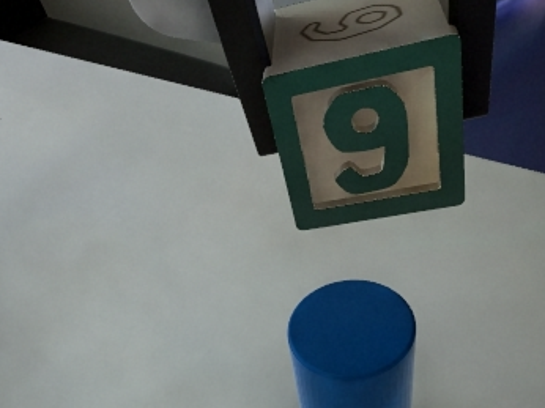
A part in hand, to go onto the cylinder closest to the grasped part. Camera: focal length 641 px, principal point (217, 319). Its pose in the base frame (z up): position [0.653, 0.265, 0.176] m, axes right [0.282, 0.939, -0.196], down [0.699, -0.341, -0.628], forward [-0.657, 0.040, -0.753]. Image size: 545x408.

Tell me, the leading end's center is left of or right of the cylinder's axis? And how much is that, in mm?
right, 6 mm
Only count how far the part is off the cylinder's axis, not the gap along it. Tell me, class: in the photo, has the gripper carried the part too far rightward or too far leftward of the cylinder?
It has carried it too far rightward.
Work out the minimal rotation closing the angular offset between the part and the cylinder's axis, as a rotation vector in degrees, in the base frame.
[-2, 8, 0]
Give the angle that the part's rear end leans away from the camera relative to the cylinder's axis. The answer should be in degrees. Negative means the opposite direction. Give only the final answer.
6
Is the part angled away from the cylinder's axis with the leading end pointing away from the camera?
no
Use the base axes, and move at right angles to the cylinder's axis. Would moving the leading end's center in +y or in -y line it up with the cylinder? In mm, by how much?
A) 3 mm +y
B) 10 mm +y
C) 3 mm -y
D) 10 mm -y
D
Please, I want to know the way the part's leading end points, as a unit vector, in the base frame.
[0.14, 0.04, -0.99]
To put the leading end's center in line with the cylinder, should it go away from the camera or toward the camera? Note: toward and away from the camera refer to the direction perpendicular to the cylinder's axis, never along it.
toward
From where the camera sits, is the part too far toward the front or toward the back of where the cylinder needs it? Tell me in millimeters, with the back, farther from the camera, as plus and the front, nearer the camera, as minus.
+12 mm
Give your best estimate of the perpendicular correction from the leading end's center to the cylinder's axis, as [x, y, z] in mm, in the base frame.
[8.6, -10.1, 0.0]
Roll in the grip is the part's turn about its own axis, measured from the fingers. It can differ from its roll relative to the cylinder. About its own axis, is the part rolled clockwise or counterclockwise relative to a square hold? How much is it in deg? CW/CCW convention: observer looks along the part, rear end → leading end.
0 degrees
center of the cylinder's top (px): (349, 324)
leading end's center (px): (372, 174)
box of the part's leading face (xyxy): [297, 122, 465, 231]
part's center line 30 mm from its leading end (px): (352, 20)
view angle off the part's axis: 58 degrees
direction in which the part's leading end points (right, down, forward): [0.27, 0.71, 0.66]
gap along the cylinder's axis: 32 mm
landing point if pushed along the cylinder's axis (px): (374, 284)
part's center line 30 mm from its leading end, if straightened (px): (370, 26)
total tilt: 8 degrees
